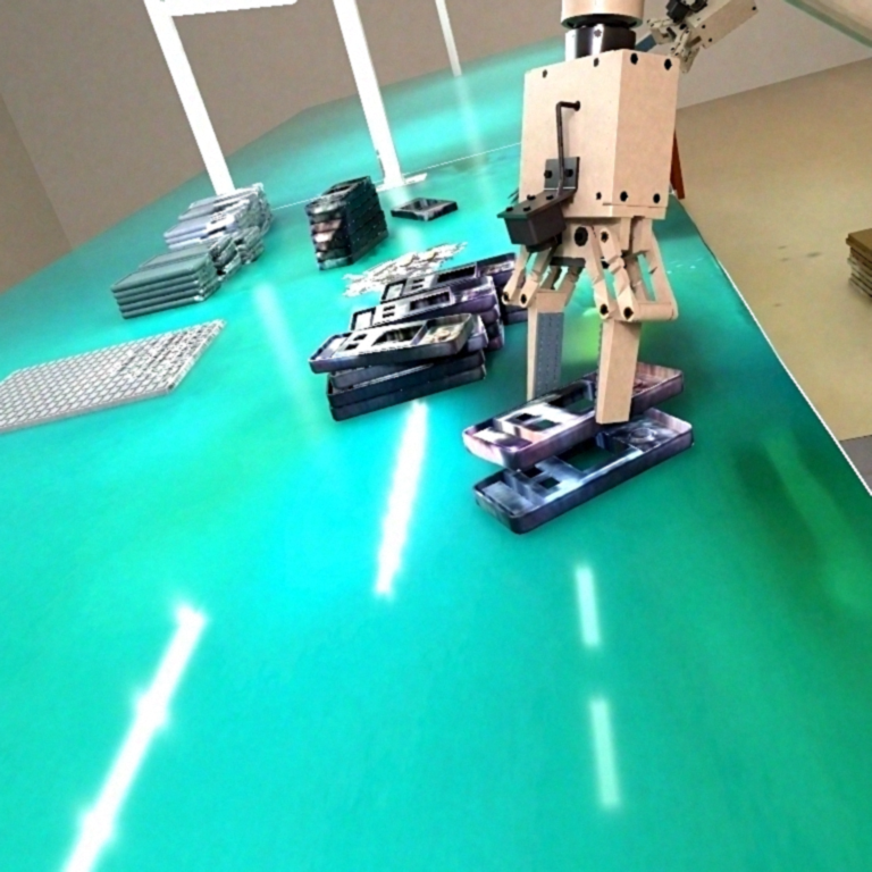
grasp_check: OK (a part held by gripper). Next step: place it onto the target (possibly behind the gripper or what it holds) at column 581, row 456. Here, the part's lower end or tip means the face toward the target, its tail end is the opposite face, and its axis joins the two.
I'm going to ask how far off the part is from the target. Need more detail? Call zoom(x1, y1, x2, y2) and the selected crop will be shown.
zoom(390, 270, 750, 630)
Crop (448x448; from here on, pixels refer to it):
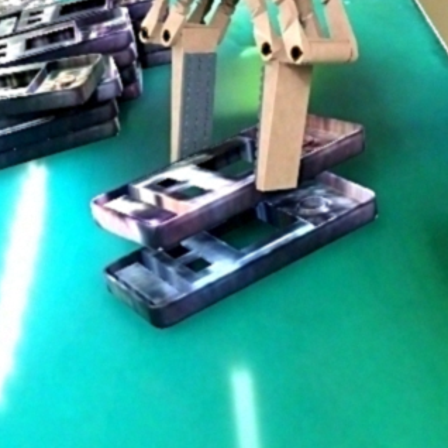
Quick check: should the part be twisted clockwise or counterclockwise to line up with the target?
clockwise
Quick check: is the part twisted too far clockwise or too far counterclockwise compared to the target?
counterclockwise
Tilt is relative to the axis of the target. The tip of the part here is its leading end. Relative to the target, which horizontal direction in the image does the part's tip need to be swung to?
Right
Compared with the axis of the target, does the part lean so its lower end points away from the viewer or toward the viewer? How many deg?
4 degrees toward
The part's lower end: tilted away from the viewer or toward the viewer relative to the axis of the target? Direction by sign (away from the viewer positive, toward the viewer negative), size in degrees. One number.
-4
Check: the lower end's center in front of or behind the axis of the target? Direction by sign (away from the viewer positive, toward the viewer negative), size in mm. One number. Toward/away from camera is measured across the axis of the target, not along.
+2
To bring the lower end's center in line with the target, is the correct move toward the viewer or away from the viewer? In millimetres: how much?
2 mm toward
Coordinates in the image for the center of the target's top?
[237, 231]
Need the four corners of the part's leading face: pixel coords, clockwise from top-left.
[90, 224], [292, 131], [372, 149], [159, 253]
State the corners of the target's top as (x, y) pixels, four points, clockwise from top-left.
[95, 268], [309, 163], [382, 193], [153, 311]
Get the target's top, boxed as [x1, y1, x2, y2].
[95, 163, 382, 311]
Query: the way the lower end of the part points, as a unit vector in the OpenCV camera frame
[0.22, 0.91, 0.36]
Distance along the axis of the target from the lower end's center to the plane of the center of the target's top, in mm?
23 mm
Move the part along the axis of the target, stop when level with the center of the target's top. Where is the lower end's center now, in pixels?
[241, 228]
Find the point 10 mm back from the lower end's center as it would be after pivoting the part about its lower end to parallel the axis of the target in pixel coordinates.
[228, 168]
